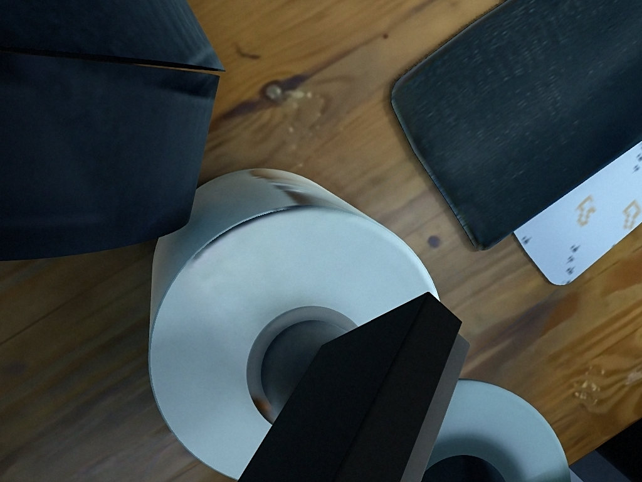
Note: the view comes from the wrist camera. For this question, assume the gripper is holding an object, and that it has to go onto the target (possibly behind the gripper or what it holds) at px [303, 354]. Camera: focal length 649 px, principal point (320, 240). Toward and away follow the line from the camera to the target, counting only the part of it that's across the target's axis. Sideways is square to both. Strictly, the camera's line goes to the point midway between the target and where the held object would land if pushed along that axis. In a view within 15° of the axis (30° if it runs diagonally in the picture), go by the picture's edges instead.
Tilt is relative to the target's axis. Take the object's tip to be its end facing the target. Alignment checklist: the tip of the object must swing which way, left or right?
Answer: right
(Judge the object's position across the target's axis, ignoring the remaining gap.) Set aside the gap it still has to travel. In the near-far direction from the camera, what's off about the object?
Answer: It's too near the camera.
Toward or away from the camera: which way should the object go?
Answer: Away from the camera
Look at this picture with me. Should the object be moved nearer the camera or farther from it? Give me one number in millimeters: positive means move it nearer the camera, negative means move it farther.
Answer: -6.0 mm
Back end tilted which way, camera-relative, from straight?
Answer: Toward the camera.
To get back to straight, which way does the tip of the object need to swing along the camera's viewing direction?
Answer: Toward the camera
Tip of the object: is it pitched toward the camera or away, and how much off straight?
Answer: Away, 11°
